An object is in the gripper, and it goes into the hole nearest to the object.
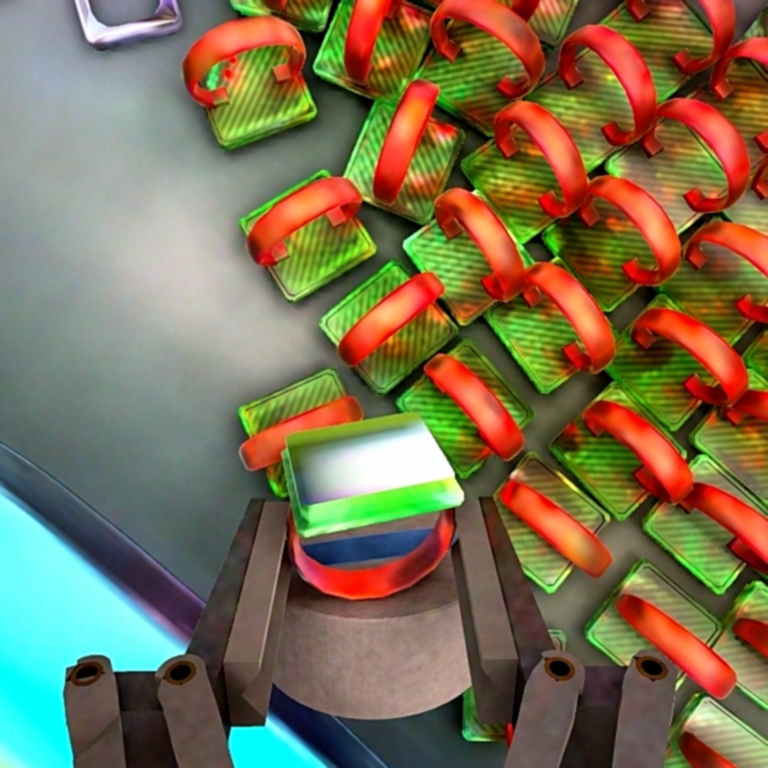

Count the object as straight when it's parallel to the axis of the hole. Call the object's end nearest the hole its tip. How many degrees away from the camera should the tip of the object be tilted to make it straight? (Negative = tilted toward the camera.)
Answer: -9°

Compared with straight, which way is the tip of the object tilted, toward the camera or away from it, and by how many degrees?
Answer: Away from the camera, 9°

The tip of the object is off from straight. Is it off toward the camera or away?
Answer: away

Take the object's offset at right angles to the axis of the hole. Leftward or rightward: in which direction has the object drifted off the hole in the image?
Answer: Rightward

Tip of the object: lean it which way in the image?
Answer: Left

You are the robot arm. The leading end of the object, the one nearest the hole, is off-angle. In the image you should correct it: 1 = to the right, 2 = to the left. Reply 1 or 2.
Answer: 2

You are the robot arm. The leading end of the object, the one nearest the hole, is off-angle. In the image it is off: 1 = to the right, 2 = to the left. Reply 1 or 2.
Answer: 1

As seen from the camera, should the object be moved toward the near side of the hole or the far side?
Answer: far

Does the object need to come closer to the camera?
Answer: No.
